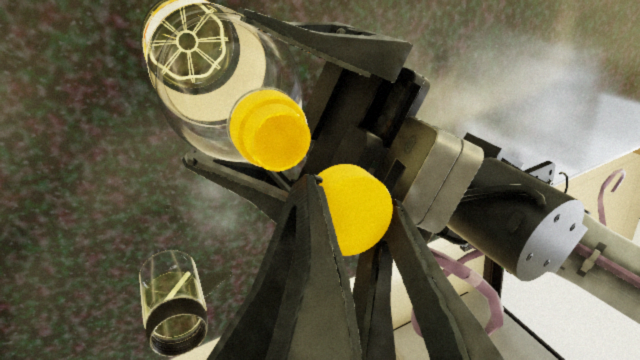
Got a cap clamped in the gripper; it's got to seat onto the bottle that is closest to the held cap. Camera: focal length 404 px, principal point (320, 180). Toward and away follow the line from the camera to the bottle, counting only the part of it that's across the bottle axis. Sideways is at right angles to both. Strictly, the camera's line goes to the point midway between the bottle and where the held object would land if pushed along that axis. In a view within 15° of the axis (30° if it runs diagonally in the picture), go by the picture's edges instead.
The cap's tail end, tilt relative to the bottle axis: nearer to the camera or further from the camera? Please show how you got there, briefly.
If it were straight, the cap would be seen about 40° from end-on
It's seen about 33° from end-on
Its tail end leans 40 - 33 = 7° nearer to the camera, so its leading end points further from the camera
Answer: Nearer
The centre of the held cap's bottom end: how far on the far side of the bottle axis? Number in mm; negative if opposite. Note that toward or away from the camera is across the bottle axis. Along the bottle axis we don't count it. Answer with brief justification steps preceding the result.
Leading end at (340, 203), bottle at (281, 142)
Gap along the axis ≈ 31.5 mm
Pushed straight on, it lands at (305, 167)
Its miss has a component of 34.8 px further from the camera
Scale that way ≈ 2.14 px/mm
Offset = 34.8 / 2.14 = 16.3 mm
Answer: 16.3
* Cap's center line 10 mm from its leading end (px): (351, 214)
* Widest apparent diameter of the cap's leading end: 83 px
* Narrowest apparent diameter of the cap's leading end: 69 px
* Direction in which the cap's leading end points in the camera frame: [-0.35, -0.34, 0.88]
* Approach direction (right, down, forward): [-0.41, -0.42, 0.81]
